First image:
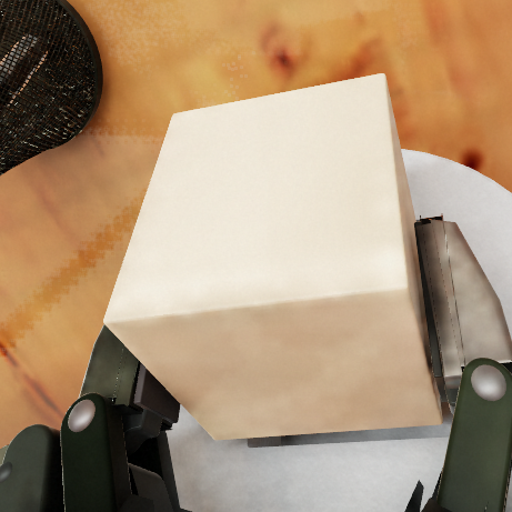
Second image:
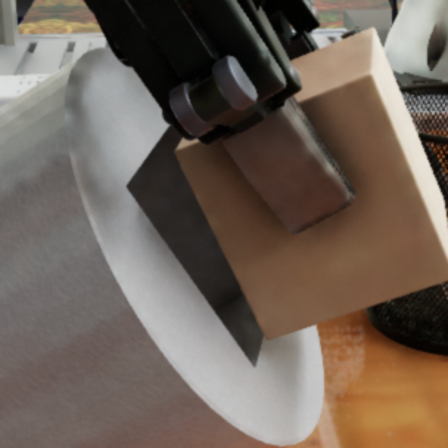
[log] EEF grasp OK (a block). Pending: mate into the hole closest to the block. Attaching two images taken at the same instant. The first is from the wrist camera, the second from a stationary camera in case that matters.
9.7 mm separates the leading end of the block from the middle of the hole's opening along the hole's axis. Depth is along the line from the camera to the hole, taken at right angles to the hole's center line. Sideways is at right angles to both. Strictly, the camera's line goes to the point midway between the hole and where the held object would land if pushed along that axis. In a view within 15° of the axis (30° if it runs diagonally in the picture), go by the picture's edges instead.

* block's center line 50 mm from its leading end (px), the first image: x=274, y=204
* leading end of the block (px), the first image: x=326, y=319
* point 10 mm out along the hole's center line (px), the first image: x=342, y=309
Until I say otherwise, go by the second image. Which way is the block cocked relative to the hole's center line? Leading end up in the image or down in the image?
up
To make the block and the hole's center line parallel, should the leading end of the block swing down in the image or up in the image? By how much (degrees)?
down, 8 degrees
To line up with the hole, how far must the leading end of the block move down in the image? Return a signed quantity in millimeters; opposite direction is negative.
3
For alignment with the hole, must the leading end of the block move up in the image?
no
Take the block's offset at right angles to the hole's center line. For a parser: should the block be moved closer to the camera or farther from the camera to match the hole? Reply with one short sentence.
It should be moved closer to the camera.
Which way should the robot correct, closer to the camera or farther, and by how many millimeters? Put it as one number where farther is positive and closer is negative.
-4 mm
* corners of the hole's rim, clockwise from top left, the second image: x=173, y=120, x=278, y=275, x=255, y=369, x=125, y=186
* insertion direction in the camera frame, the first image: [0.24, 0.60, 0.76]
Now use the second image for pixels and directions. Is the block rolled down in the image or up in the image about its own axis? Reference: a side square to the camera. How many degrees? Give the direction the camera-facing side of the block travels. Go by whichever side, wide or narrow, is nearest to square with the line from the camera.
down, 18 degrees
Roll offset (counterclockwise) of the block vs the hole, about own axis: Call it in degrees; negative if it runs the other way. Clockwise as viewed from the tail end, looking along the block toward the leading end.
0
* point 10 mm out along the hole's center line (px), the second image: x=237, y=221
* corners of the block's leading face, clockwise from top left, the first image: x=243, y=244, x=416, y=220, x=443, y=425, x=214, y=441
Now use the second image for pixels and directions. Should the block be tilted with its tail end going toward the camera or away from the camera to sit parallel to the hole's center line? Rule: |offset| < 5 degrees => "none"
none
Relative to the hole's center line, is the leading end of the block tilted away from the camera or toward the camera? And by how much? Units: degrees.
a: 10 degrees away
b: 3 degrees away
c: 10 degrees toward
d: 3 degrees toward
d
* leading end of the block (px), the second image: x=235, y=210
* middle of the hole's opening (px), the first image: x=349, y=322
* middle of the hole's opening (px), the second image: x=211, y=236
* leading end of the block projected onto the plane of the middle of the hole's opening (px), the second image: x=210, y=224
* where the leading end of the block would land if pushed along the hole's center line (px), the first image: x=333, y=331
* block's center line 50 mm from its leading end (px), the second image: x=386, y=154
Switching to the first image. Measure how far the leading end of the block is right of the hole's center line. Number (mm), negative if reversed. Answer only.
-5
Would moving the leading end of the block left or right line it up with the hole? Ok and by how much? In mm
right, 5 mm
